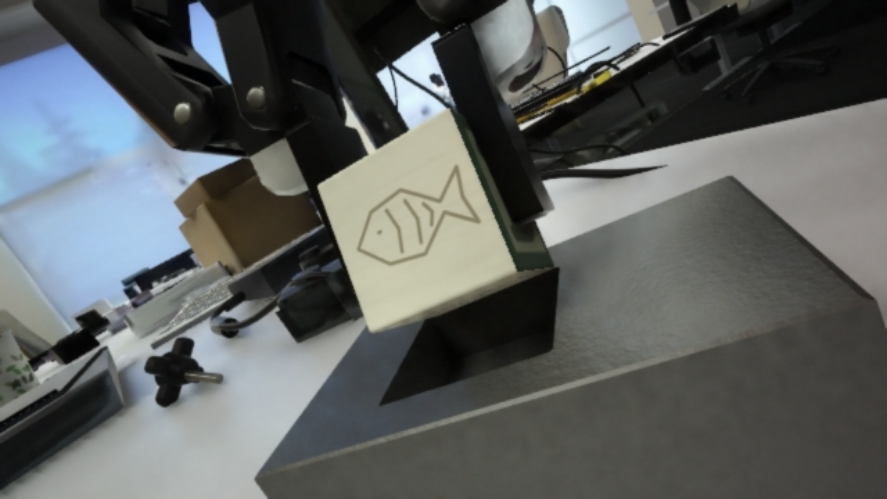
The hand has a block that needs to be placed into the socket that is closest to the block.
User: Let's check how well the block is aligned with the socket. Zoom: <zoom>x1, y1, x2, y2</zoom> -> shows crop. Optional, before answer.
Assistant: <zoom>230, 49, 680, 499</zoom>
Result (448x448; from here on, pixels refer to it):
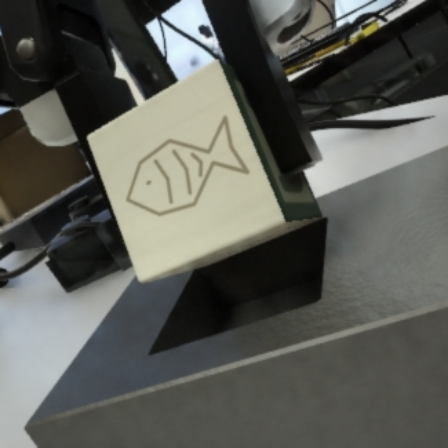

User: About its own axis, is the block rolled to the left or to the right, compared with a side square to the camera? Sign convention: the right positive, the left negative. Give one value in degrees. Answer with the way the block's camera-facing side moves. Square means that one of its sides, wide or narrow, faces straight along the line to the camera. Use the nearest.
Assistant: -21

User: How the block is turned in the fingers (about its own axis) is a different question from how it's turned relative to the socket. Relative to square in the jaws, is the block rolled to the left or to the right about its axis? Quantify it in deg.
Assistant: Left, 2°

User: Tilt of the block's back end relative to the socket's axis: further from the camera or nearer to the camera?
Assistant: Further

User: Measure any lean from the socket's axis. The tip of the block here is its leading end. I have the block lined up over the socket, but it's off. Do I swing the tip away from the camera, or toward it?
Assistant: Away from the camera.

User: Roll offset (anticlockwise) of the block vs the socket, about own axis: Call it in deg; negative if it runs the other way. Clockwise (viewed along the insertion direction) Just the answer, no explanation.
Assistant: 0

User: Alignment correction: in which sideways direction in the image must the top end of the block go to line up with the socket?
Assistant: Left

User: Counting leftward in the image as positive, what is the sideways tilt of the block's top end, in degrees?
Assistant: -7°
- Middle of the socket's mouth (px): (245, 280)
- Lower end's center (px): (239, 248)
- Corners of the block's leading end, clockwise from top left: (138, 285), (288, 222), (324, 217), (205, 266)
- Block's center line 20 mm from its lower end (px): (203, 157)
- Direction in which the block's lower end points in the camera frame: [0.36, 0.92, -0.16]
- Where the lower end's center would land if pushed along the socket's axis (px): (253, 275)
